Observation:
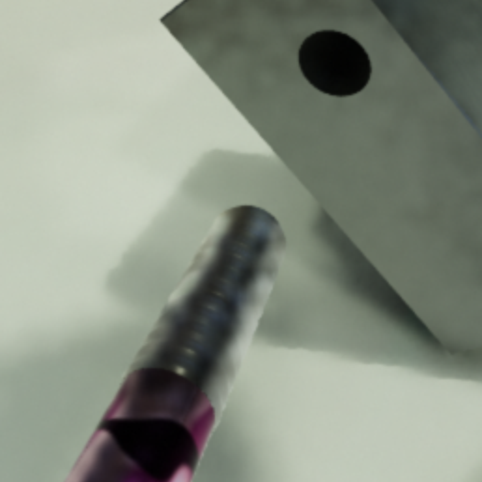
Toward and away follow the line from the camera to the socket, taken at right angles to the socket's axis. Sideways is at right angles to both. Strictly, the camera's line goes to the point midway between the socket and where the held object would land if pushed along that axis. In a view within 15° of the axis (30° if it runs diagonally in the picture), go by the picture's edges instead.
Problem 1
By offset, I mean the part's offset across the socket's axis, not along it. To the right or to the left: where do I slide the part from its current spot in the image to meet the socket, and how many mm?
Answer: To the left, 1.7 mm

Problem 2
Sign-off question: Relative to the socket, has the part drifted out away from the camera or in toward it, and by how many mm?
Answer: Out away from the camera, 1.0 mm

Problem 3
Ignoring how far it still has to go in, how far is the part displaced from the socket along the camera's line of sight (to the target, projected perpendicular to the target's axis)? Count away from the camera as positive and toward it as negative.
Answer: +1.0 mm

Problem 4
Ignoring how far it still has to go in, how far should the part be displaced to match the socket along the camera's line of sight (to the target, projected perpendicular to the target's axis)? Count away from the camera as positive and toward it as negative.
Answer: -1.0 mm

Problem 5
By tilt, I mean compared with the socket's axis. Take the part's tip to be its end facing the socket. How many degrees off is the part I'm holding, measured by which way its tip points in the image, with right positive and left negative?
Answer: -2.1°

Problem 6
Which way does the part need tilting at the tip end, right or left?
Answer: Right

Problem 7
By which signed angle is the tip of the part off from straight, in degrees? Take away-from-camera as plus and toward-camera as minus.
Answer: +7.8°
